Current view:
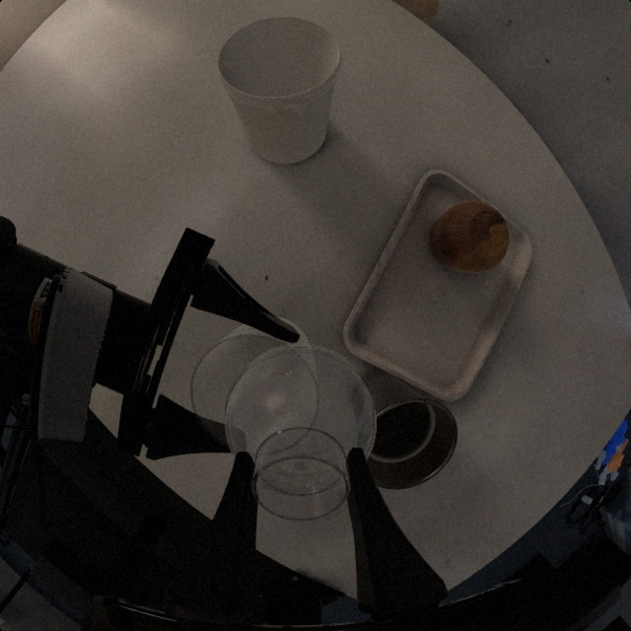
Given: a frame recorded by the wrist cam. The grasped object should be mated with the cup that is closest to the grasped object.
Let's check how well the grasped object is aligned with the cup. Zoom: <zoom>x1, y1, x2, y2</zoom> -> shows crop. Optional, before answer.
<zoom>180, 230, 510, 560</zoom>
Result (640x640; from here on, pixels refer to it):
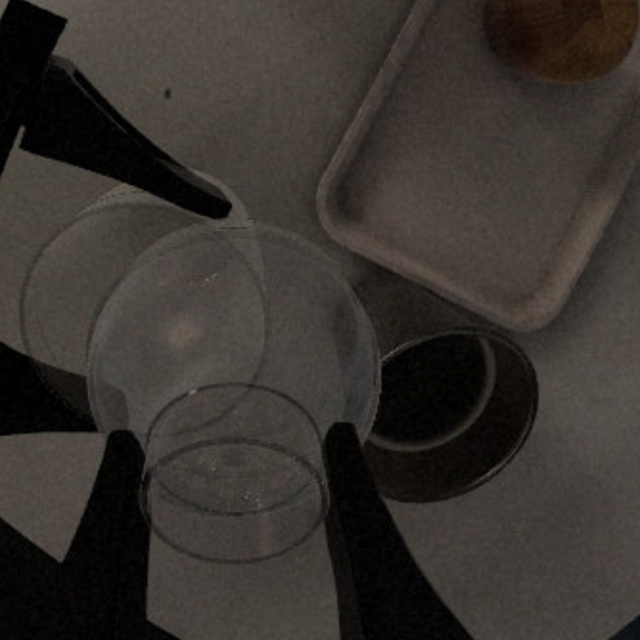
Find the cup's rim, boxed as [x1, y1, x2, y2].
[24, 208, 265, 433]
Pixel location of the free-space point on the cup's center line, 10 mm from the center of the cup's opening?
x=136, y=341
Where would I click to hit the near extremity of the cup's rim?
x=165, y=211
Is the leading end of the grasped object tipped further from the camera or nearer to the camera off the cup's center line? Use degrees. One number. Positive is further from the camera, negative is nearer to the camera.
-6
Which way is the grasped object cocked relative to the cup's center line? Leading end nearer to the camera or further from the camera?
nearer
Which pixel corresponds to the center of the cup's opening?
x=140, y=329
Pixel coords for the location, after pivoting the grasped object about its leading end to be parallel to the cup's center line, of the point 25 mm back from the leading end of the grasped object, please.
x=233, y=372
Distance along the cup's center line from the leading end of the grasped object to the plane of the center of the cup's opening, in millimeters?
6.7 mm
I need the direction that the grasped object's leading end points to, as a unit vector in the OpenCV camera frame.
[-0.04, -0.21, 0.98]
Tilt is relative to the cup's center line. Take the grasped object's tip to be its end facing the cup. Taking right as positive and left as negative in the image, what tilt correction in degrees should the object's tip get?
2°
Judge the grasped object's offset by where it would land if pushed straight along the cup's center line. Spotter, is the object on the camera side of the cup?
Yes
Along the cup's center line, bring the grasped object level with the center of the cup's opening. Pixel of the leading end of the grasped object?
x=234, y=330
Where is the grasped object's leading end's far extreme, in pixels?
x=208, y=434
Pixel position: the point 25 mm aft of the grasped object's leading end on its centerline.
x=234, y=380
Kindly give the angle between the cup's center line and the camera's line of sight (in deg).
24°
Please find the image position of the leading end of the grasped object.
x=234, y=338
